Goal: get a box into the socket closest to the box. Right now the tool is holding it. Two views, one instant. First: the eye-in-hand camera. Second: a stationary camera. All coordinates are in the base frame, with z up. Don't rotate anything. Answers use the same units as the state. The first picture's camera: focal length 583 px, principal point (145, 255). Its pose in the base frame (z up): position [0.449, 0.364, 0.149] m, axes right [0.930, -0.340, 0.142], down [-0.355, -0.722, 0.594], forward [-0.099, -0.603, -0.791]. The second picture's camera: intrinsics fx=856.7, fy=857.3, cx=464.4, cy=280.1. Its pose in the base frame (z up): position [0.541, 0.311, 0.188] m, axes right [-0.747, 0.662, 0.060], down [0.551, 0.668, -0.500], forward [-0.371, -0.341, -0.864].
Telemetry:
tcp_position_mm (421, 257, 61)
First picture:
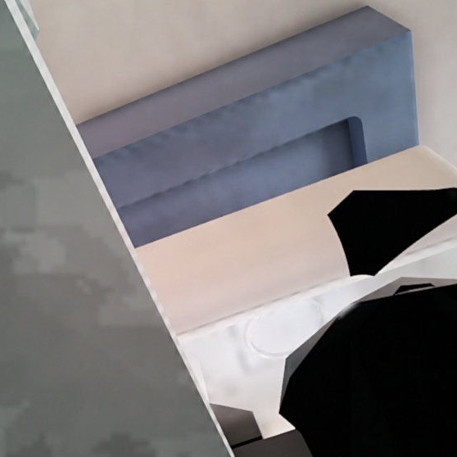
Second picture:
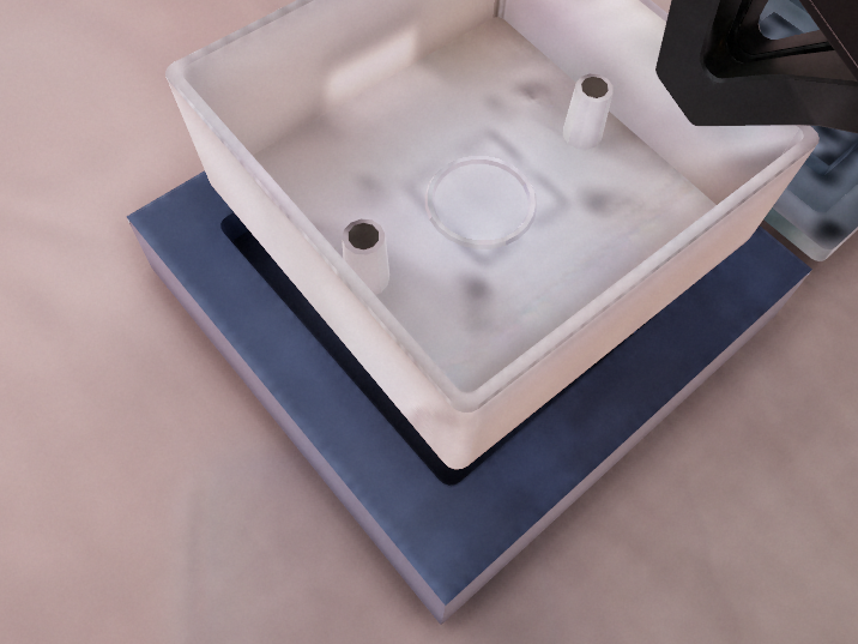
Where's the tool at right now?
(421, 257, 61)
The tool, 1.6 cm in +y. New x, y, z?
(421, 273, 61)
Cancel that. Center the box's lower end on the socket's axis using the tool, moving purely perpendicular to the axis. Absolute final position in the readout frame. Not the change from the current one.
(417, 250, 61)
